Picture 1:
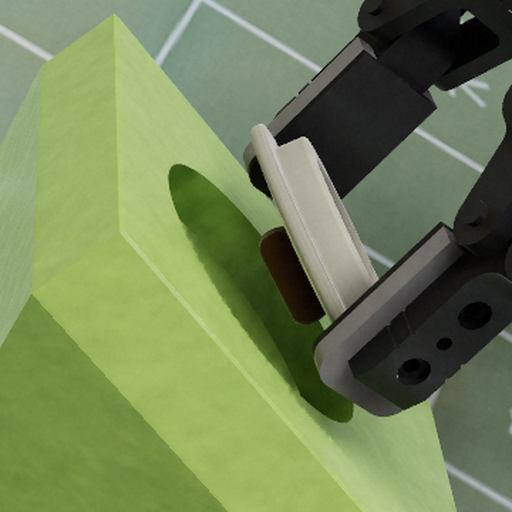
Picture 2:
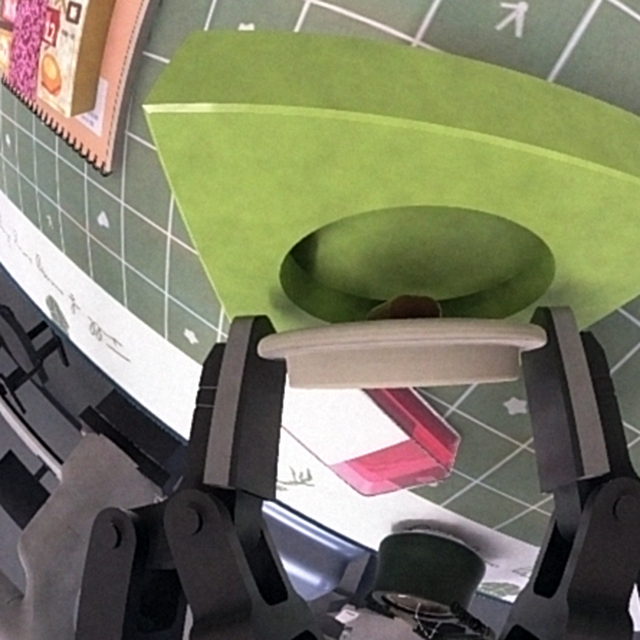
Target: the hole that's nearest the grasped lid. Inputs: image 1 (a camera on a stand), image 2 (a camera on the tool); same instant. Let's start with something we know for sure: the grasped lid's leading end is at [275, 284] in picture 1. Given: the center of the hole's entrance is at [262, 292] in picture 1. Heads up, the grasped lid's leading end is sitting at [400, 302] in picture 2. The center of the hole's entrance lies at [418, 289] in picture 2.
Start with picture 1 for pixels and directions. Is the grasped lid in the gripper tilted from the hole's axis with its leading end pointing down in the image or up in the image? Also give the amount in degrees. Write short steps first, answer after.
Leading end at [275, 284]
10 mm back along its center line: [320, 262]
If it were straight, that would be at [316, 256]
The difference has a component of 7.8 px down in the image
At about 5.02 px/mm, that's 7.8 / 5.02 = 1.6 mm
Its rear end leans asin(1.6 / 10) = 9° that way, so its leading end points up in the image
Final answer: Up, 9 deg

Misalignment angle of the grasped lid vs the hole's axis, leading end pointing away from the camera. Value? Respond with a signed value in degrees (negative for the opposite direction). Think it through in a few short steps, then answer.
If it were straight, the grasped lid would be seen about 77° from end-on
It's seen about 86° from end-on
Its rear end leans 86 - 77 = 9° away from the camera, so its leading end points towards the camera
Final answer: -9

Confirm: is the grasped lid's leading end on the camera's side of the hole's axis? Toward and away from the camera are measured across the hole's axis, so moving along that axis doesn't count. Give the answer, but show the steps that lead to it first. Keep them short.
Picture 1: leading end at [275, 284], hole at [262, 292]
Picture 2: leading end at [400, 302], hole at [418, 289]
Let g be the gap along the axis, d the offset away from picture 1's camera, and s the offset downward in picture 1
s ≈ 0.1 mm
In picture 1 it looks 3.1 mm out along the axis: 0.97 g + 0.22 d = 3.1
In picture 2 it looks -3.9 mm across the axis (right is positive): 0.77 d - 0.63 s = -3.9
Solving: g = 4.3 mm, d = -5.0 mm
Final answer: Yes

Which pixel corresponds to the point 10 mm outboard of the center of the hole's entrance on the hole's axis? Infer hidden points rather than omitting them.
[302, 264]

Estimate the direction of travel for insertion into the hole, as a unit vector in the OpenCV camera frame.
[-0.81, 0.55, 0.18]

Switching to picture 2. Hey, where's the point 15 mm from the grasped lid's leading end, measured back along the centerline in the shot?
[403, 371]

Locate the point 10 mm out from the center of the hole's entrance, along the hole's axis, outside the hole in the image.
[419, 330]

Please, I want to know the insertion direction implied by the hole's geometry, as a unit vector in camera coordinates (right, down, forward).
[-0.03, -0.92, 0.38]

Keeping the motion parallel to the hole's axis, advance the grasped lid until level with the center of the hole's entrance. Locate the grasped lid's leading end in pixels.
[400, 284]

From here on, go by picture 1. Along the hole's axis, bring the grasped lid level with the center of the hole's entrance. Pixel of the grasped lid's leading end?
[258, 296]

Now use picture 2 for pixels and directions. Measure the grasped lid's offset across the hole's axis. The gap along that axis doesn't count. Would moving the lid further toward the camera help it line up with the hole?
No
